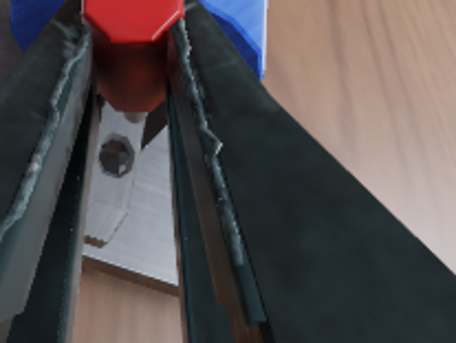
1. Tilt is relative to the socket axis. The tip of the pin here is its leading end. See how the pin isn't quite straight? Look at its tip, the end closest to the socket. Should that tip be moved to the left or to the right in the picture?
Left

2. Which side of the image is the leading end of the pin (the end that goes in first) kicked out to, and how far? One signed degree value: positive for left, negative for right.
-17°

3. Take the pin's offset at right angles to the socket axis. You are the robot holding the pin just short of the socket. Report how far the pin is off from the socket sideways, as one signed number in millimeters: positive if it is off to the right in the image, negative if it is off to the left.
+1.7 mm

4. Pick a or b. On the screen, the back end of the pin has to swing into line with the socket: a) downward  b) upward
b

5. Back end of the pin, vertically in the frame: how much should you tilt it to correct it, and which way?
2°, up

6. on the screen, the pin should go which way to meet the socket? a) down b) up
a

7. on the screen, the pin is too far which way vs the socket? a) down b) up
b
